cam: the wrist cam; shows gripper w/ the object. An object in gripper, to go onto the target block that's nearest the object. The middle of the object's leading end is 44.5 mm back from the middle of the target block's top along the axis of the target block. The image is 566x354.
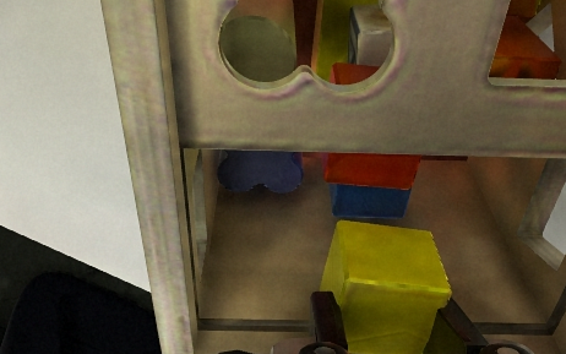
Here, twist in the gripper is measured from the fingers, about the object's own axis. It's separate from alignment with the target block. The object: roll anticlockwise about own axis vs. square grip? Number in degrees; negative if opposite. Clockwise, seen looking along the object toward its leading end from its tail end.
-6.9
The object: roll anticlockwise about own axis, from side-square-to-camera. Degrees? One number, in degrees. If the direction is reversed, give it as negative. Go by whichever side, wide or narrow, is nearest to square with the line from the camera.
-23.4
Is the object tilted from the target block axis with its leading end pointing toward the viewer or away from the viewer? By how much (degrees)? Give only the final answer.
0.5° away
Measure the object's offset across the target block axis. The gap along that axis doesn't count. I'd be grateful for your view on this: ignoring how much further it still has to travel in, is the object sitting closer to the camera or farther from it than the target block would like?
closer
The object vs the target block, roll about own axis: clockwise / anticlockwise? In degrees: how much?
5.7° clockwise
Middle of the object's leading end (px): (373, 261)
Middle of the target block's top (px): (374, 188)
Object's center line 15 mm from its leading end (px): (379, 293)
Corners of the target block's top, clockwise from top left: (341, 152), (420, 155), (404, 220), (332, 217)
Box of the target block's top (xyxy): [332, 152, 420, 220]
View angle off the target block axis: 34.2°
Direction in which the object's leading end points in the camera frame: [0.00, -0.66, 0.75]
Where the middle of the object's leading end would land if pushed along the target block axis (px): (358, 186)
